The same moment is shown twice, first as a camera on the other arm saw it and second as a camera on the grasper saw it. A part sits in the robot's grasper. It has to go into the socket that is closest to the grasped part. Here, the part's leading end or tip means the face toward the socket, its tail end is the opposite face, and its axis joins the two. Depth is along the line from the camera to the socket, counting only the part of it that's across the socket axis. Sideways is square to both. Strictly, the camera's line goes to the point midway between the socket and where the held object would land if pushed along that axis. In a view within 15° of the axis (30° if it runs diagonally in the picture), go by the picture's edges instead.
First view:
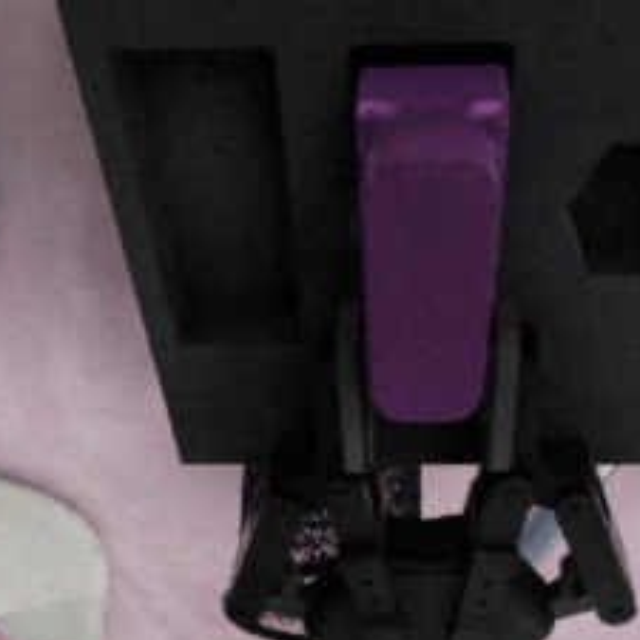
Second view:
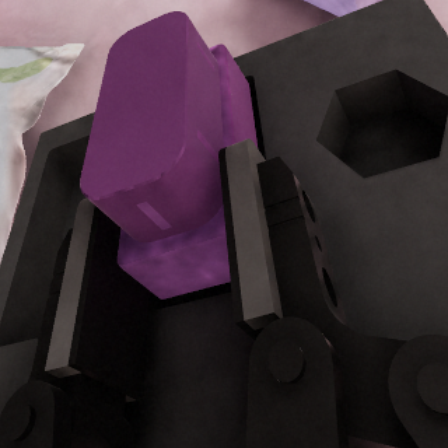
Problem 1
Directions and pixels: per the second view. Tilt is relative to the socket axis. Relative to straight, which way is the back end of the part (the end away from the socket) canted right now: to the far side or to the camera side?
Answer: Far side
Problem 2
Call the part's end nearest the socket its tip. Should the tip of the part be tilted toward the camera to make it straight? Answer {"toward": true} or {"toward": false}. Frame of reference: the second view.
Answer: {"toward": false}
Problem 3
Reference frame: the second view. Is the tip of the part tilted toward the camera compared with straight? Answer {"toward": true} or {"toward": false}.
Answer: {"toward": true}
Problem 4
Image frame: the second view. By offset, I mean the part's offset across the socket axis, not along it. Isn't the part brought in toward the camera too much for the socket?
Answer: Yes
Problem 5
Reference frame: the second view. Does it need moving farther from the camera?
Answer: Yes.
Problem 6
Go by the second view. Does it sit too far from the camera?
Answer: No.
